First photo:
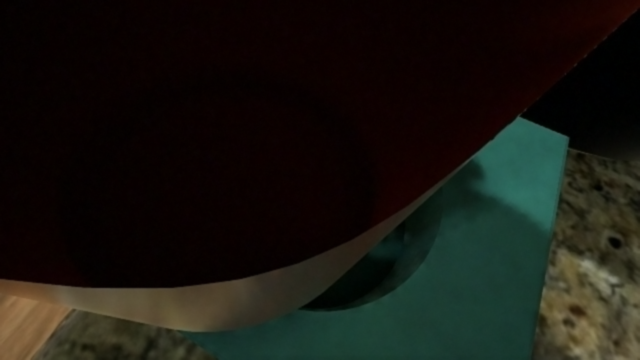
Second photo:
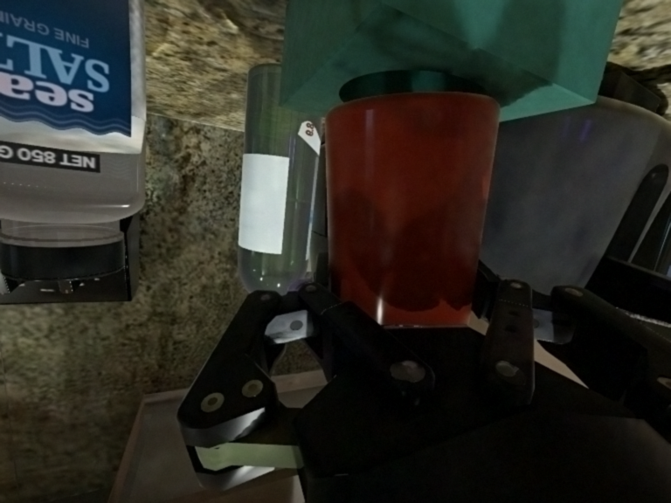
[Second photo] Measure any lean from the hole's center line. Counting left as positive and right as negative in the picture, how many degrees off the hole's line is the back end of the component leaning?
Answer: -6°
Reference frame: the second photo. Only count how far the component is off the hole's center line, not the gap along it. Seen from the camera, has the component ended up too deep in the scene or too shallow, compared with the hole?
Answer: Too shallow
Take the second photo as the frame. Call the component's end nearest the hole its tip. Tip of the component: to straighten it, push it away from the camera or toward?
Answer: Away
